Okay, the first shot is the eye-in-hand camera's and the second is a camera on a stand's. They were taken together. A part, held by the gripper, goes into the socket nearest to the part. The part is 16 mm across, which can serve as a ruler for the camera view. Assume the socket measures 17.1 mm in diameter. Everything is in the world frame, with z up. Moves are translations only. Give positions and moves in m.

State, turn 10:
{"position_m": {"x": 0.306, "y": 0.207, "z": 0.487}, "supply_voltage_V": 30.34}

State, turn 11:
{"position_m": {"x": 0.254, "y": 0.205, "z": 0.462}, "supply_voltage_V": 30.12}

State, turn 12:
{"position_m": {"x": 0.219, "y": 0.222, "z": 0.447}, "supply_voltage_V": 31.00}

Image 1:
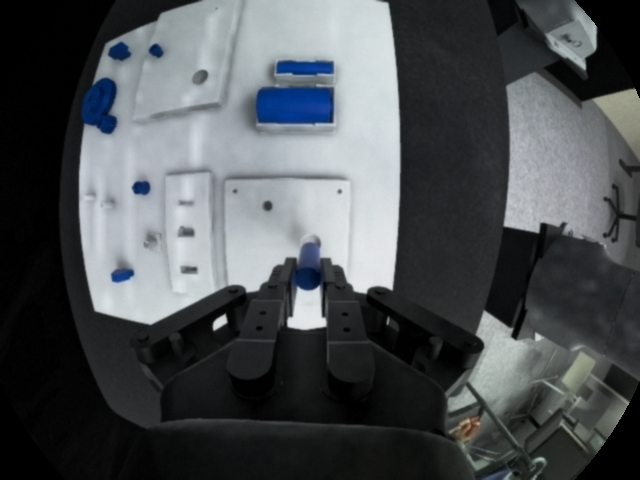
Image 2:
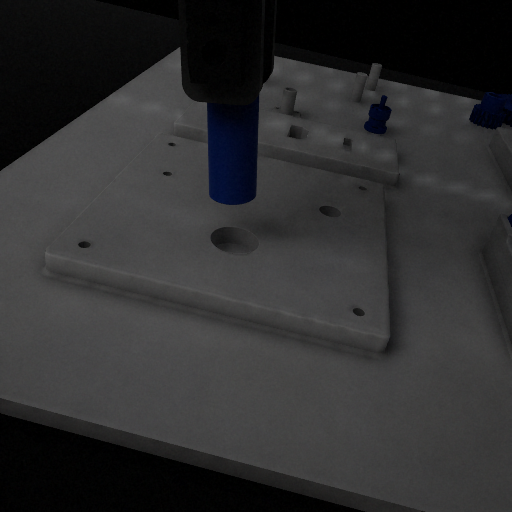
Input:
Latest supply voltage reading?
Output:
31.00 V
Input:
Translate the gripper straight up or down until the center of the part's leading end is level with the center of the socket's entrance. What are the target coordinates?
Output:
{"x": 0.219, "y": 0.222, "z": 0.430}
